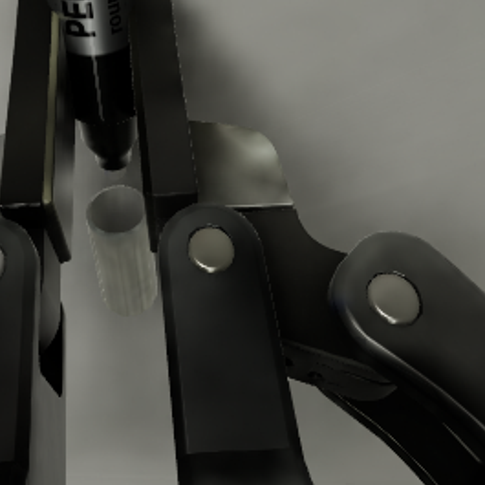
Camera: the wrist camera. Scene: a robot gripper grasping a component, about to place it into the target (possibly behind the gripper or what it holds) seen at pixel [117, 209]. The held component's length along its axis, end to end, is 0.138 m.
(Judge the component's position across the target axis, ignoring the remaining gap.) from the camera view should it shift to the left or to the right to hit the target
to the left
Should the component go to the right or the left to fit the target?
It should go to the left.
